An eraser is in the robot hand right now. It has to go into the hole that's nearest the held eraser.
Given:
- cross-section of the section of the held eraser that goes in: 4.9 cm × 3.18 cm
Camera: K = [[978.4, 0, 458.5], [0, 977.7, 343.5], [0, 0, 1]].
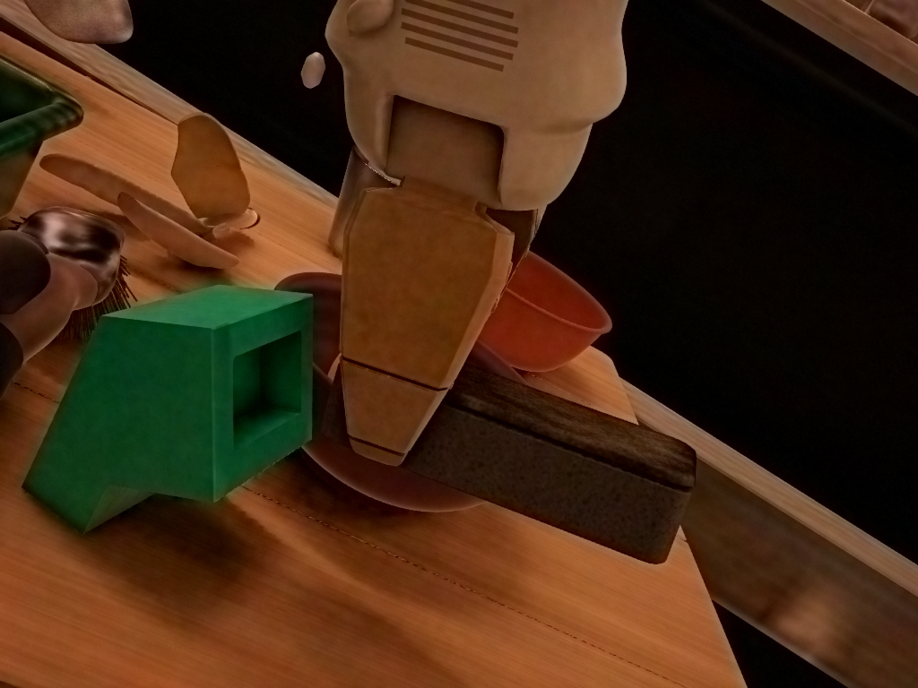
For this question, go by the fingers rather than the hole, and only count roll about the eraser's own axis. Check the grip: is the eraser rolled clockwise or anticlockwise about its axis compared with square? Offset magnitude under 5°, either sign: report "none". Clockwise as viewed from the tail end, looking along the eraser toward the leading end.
Clockwise
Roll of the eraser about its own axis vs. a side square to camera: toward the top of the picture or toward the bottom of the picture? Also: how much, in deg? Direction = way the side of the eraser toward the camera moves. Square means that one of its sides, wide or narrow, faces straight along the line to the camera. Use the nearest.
17° down
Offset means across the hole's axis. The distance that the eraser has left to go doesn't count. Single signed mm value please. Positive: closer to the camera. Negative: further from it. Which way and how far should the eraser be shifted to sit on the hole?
13
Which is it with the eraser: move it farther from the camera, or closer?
Move it closer to the camera, 13 mm.
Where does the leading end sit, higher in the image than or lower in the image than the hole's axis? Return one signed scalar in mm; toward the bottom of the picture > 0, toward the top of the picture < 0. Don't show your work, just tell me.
-6
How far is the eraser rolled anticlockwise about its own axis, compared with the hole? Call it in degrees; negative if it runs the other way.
-4
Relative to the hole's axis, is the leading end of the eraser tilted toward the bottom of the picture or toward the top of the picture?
Up
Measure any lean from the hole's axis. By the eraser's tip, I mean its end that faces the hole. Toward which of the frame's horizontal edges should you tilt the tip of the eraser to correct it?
Toward the bottom edge
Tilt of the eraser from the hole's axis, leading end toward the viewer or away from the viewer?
Toward
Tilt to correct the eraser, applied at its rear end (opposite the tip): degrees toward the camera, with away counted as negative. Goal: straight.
7°
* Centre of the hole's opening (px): (269, 387)
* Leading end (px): (349, 380)
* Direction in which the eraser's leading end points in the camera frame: [-0.93, -0.33, 0.18]
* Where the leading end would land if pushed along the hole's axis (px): (288, 372)
